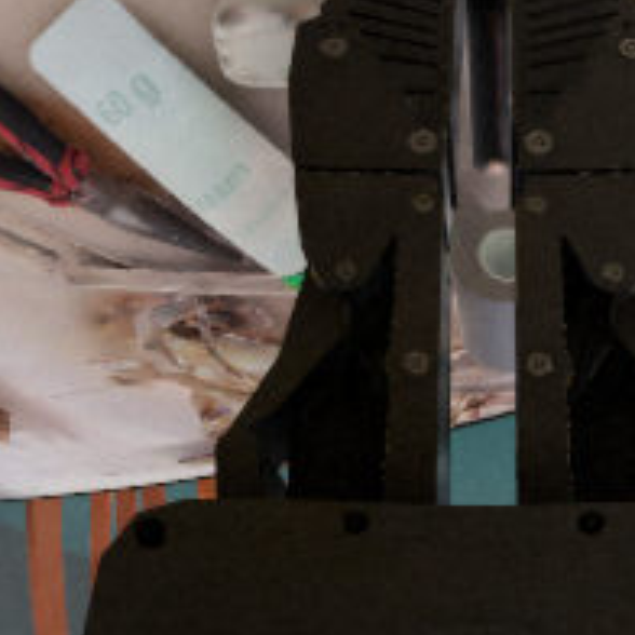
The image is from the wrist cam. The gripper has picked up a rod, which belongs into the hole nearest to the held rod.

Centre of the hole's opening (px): (507, 254)
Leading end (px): (490, 164)
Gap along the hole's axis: 30.3 mm
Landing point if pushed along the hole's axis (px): (495, 230)
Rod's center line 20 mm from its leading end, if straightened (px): (487, 112)
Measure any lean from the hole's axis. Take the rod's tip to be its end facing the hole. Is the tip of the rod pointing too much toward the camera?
Yes
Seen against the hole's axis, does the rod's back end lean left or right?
Right
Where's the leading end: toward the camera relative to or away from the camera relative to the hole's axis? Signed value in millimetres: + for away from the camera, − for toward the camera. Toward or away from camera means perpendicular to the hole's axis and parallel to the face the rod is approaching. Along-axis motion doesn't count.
+8.6
